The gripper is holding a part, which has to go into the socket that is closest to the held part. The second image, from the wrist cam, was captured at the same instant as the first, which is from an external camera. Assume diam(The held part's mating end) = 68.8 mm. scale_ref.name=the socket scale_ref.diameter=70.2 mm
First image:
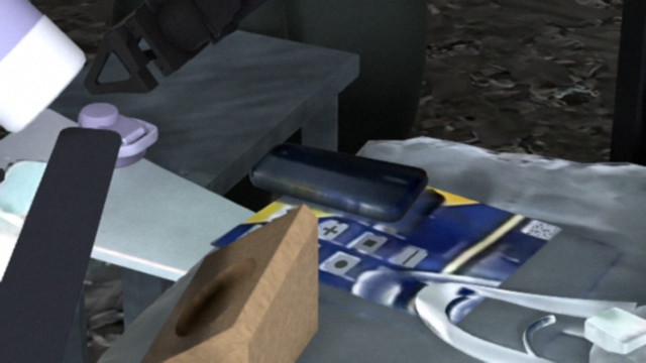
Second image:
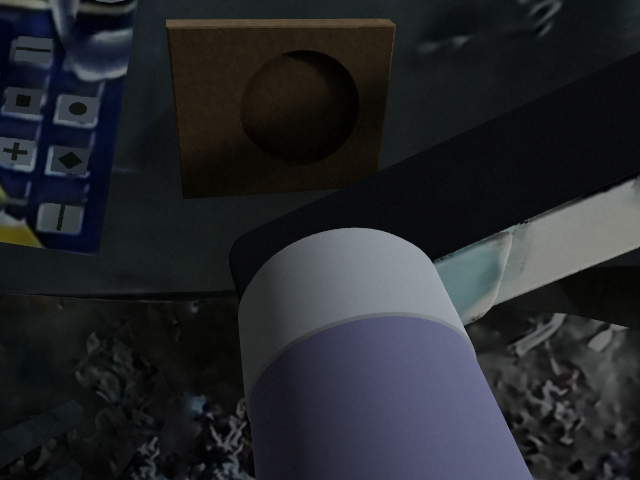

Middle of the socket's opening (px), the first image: x=215, y=296
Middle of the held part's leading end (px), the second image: x=337, y=297
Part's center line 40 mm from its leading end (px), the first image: x=5, y=53
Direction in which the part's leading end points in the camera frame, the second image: [-0.18, -0.65, 0.74]
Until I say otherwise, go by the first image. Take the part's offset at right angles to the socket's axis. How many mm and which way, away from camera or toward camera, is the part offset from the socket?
12.6 mm away from the camera.
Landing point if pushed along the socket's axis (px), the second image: x=269, y=112
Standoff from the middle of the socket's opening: 164.9 mm
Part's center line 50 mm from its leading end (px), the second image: x=372, y=425
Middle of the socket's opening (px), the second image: x=300, y=111
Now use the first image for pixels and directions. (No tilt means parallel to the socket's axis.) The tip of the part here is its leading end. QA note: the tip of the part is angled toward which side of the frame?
Right
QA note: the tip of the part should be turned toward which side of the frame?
Left
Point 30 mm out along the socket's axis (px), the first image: x=184, y=264
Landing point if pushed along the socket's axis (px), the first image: x=226, y=278
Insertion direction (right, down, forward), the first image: [0.65, 0.71, 0.29]
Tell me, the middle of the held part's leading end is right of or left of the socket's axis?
Right
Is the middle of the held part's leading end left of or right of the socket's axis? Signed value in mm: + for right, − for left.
+13.5
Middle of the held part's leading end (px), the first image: x=52, y=97
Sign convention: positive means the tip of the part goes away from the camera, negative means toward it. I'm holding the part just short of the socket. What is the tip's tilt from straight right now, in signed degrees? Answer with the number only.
-5
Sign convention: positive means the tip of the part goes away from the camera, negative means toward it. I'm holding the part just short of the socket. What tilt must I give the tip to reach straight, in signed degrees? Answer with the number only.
5
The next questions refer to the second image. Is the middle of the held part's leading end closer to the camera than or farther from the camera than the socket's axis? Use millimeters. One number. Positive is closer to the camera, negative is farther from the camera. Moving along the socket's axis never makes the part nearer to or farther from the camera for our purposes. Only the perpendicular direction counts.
+7.2
